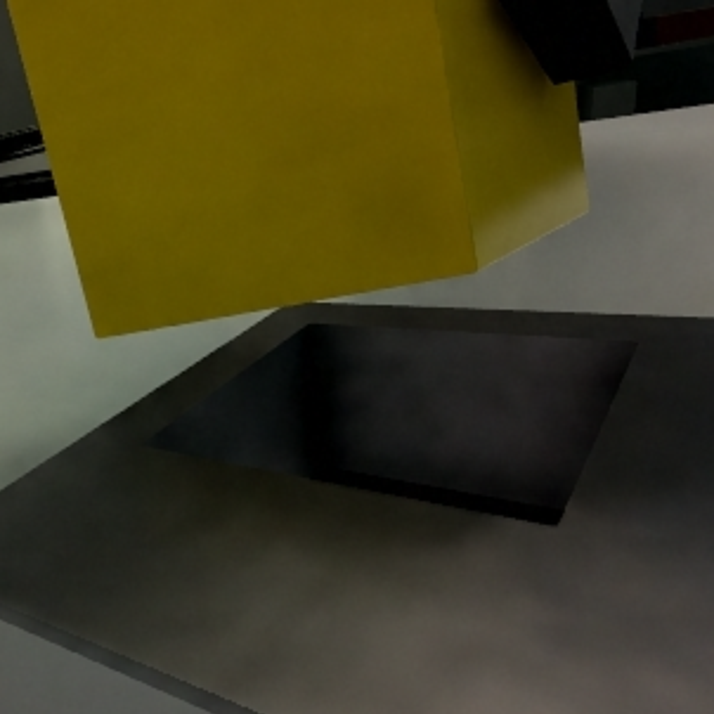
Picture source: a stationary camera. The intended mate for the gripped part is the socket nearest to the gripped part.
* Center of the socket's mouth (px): (393, 392)
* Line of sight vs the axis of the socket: 66°
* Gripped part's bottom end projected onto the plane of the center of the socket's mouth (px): (350, 385)
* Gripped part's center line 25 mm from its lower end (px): (299, 34)
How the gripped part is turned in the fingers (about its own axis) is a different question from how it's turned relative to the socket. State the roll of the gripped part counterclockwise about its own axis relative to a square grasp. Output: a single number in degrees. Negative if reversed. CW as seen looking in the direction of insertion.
1
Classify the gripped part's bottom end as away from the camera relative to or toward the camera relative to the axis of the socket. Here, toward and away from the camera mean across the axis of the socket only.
Away
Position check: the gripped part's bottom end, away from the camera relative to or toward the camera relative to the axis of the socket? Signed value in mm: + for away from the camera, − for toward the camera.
2.6
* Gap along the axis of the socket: 13.1 mm
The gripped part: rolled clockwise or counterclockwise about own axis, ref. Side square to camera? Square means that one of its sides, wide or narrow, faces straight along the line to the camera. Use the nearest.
Clockwise
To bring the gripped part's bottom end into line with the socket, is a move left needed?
No
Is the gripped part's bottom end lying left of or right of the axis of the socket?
Left
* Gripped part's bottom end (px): (345, 275)
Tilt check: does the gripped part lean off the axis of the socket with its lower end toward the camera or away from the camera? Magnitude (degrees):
Toward, 10°
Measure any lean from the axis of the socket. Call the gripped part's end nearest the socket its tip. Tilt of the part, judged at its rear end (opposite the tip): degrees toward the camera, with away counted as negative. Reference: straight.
-10°
